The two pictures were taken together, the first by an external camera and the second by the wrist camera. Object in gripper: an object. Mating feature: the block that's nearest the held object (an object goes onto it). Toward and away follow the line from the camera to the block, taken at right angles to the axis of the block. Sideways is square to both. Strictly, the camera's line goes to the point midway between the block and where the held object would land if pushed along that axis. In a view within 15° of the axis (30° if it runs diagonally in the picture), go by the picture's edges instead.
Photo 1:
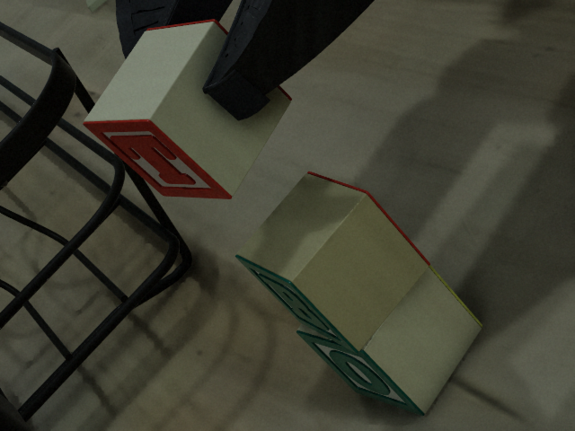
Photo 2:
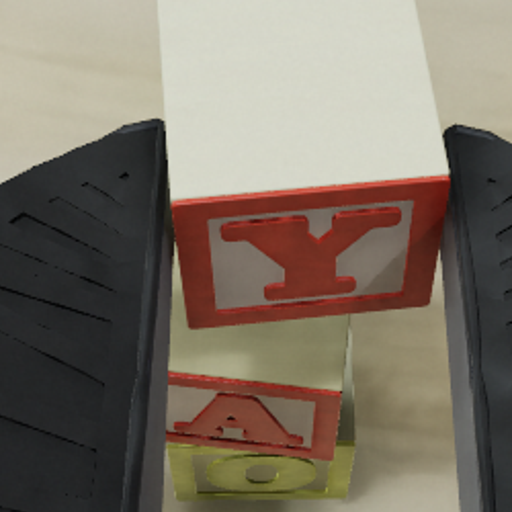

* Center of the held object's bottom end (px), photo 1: (226, 148)
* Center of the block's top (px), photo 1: (298, 224)
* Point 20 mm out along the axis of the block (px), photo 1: (250, 172)
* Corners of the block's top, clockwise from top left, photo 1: (307, 169), (368, 190), (289, 284), (233, 256)
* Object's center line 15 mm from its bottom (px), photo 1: (186, 110)
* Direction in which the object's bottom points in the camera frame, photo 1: [0.61, 0.59, 0.53]
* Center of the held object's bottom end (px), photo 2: (296, 210)
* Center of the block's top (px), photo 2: (250, 283)
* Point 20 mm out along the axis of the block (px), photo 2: (248, 219)
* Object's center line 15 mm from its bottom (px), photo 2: (296, 145)
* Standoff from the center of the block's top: 26.0 mm
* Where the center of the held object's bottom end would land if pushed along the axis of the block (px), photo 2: (292, 294)
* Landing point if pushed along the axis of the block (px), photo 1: (289, 216)
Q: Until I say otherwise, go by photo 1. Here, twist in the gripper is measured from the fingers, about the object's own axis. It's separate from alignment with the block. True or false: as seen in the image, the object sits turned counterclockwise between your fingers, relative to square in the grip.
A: True
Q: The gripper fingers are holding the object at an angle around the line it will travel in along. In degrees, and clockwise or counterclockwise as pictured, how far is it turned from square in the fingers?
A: 5.9 degrees, counterclockwise
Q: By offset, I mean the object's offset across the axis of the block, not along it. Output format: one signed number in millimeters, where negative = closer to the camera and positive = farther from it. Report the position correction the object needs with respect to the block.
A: -6.2
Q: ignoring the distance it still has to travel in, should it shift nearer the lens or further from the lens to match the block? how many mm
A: nearer the lens, 6.2 mm
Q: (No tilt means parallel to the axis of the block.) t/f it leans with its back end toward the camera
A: true
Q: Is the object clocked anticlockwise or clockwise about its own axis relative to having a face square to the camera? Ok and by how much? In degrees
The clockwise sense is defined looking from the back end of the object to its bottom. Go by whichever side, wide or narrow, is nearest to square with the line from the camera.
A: 24.3° anticlockwise
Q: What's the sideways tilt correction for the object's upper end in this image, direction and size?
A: Right, 3.0°
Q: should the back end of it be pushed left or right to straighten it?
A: right
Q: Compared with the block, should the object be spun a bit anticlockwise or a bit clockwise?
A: clockwise
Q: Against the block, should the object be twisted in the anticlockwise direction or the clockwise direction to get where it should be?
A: clockwise
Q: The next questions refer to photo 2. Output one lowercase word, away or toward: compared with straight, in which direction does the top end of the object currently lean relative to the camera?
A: away
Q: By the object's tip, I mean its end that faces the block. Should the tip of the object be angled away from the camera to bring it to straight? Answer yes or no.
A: yes
